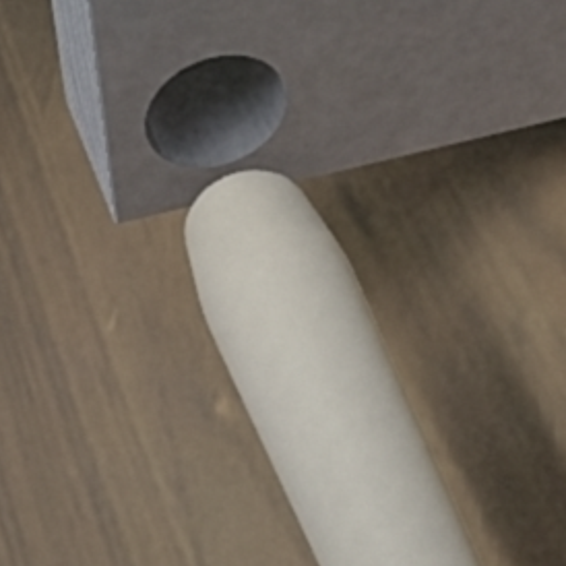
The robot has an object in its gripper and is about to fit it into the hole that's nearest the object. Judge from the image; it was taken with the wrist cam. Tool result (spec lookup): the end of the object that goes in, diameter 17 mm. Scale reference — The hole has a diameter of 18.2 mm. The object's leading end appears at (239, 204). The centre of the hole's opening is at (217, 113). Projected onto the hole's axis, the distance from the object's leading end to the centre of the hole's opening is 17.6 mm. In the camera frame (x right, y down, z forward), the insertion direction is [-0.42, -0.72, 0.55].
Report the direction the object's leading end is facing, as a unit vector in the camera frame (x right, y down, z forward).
[-0.40, -0.72, 0.57]
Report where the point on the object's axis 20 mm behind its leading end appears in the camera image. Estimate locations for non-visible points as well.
(294, 328)
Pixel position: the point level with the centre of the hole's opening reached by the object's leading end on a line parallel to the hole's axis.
(193, 106)
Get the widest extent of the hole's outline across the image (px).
147
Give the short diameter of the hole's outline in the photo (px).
105
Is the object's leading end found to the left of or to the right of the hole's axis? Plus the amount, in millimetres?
2.3 mm left
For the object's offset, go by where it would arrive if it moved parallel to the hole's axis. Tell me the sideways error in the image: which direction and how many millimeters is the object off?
Left, 2.3 mm
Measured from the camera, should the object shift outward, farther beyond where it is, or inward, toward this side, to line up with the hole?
Outward
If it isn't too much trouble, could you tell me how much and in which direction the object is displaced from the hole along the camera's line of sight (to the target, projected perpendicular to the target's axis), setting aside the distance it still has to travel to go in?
2.7 mm toward the camera
